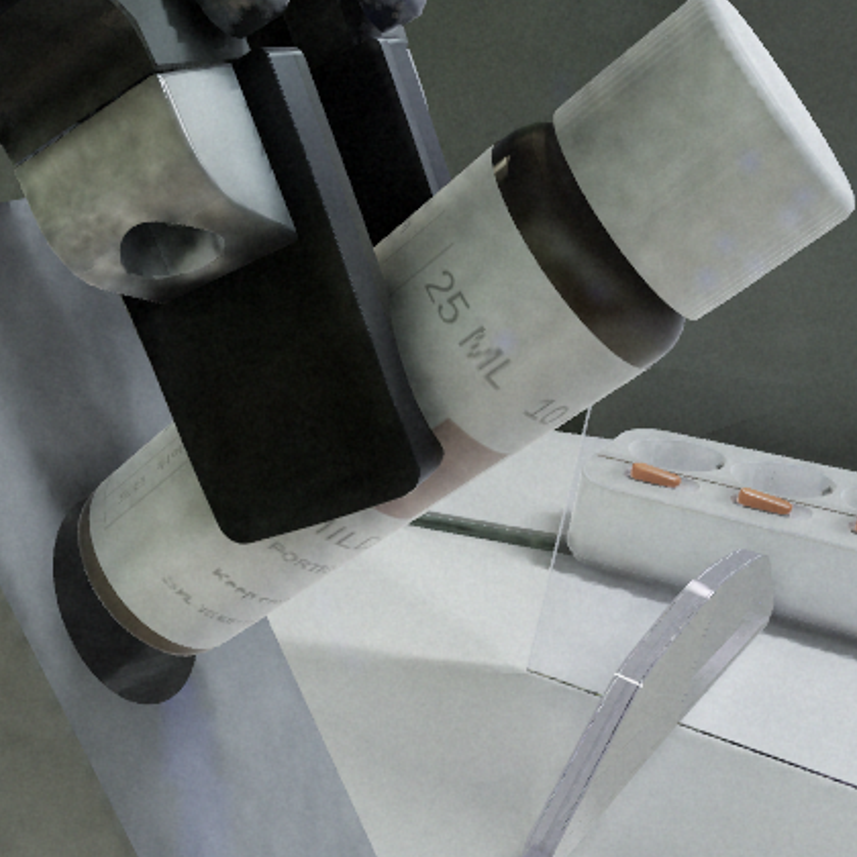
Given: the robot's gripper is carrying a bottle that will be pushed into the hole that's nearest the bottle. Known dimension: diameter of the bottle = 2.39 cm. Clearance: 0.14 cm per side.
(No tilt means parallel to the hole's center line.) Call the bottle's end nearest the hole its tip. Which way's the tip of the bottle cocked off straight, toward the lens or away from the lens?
Away

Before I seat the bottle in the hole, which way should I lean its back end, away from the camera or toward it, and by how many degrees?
Away from the camera, by 2 degrees.

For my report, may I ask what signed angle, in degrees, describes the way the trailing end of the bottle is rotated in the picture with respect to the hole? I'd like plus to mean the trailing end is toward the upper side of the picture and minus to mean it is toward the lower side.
+13°

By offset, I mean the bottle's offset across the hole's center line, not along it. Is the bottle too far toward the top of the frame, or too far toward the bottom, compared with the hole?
Too far toward the top
